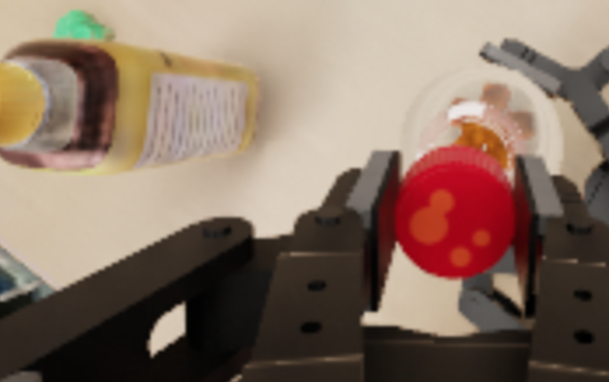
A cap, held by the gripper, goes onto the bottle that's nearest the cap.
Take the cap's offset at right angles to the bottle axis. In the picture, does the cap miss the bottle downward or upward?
It misses downward in the picture.
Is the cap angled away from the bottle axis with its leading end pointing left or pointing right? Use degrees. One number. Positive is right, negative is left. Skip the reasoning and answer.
-3
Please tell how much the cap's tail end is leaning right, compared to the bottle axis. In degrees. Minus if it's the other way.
3
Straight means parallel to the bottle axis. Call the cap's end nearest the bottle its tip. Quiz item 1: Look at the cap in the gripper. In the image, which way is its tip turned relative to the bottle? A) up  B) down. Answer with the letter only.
A
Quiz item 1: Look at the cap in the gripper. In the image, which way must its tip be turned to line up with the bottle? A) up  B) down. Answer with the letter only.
B
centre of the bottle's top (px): (469, 162)
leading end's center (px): (455, 200)
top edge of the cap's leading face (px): (455, 144)
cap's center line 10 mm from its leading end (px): (455, 214)
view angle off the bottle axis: 5 degrees
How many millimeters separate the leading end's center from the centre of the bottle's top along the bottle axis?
Can't tell exactly from nearly end-on: about 1 to 19 mm. A look from the side would help.
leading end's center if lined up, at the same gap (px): (467, 165)
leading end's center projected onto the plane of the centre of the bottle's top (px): (457, 195)
